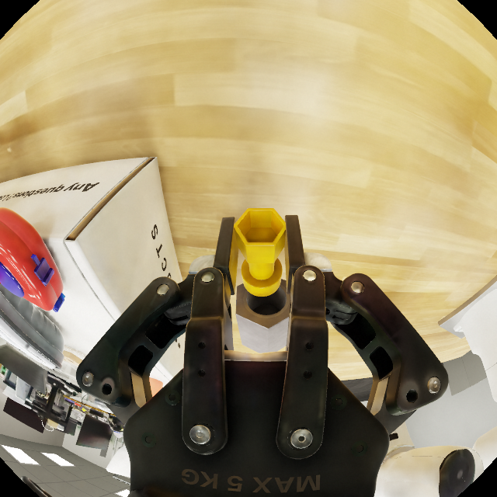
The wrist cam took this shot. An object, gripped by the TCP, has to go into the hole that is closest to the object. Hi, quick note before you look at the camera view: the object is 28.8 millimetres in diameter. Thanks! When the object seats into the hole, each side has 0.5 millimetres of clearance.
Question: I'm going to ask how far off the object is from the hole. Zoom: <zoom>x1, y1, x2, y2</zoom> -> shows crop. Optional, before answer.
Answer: <zoom>150, 140, 370, 360</zoom>
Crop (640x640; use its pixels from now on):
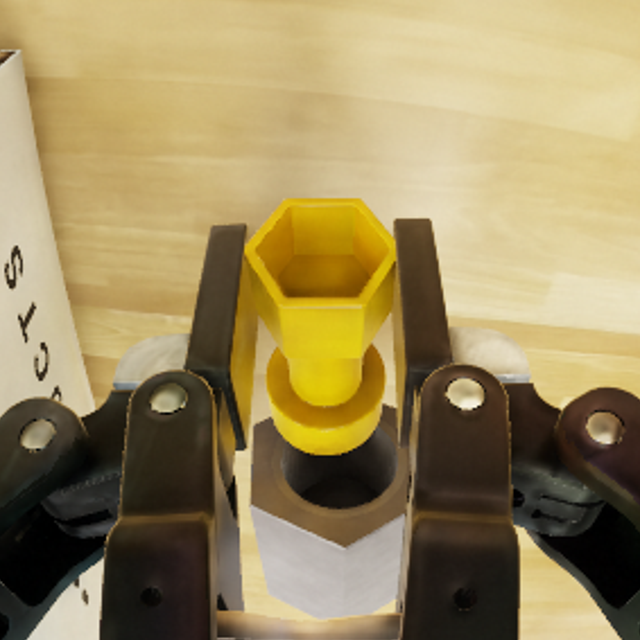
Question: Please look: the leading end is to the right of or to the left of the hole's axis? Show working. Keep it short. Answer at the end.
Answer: Leading end at (326, 404), hole at (339, 459)
Gap along the axis ≈ 7.3 mm
Pushed straight in, it lands at (326, 422)
Its miss has a component of 12.2 px to the left
Scale that way ≈ 3.81 px/mm
Offset = 12.2 / 3.81 = 3.2 mm
So: left
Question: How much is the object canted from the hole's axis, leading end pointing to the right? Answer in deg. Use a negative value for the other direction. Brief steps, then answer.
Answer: Leading end at (326, 404)
50 mm back along its center line: (323, 296)
If it were straight, that would be at (321, 248)
The difference has a component of 1.9 px to the right
At about 4.97 px/mm, that's 1.9 / 4.97 = 0.4 mm
Its back end leans asin(0.4 / 50) = 0° that way
So: 0
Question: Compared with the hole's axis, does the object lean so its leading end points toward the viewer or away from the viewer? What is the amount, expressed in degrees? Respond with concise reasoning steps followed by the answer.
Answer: Leading end at (326, 404)
50 mm back along its center line: (323, 296)
If it were straight, that would be at (321, 248)
The difference has a component of 40.8 px toward the viewer
At about 3.05 px/mm, that's 40.8 / 3.05 = 13.4 mm
Its back end leans asin(13.4 / 50) = 16° that way, so its leading end points away from the viewer
So: away, 16°
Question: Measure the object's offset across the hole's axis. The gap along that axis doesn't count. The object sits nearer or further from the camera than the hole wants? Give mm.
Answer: Further, 12.5 mm.
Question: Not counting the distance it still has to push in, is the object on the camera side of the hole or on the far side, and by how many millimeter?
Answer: On the far side, 12.5 mm.
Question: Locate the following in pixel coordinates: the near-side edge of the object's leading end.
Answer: (326, 456)
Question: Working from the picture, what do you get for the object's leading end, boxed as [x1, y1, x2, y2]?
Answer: [271, 356, 381, 456]
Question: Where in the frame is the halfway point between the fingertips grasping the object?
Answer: (323, 259)
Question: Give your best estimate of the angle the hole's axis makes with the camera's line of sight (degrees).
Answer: 35°
